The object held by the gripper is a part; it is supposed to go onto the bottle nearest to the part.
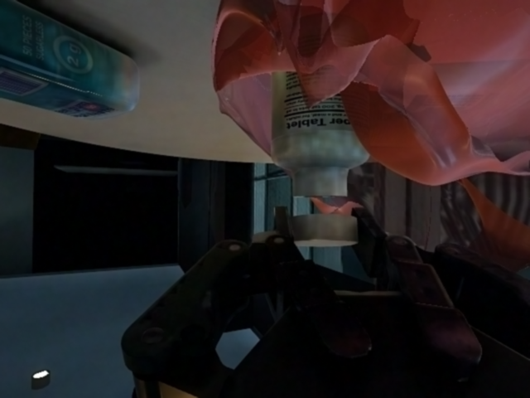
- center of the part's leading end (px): [319, 220]
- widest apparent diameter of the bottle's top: 54 px
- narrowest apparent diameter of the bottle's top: 1 px
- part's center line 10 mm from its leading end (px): [320, 238]
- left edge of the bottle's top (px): [292, 196]
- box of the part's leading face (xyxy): [284, 213, 357, 225]
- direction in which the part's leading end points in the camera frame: [0.01, -0.97, 0.23]
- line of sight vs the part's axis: 81°
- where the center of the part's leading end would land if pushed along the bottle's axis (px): [319, 196]
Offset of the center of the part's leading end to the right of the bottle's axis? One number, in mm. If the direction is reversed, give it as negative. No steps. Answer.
0.2
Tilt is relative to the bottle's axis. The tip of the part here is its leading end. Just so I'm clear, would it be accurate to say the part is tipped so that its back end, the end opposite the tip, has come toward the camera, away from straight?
Yes
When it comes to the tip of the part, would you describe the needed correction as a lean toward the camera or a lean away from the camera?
Toward
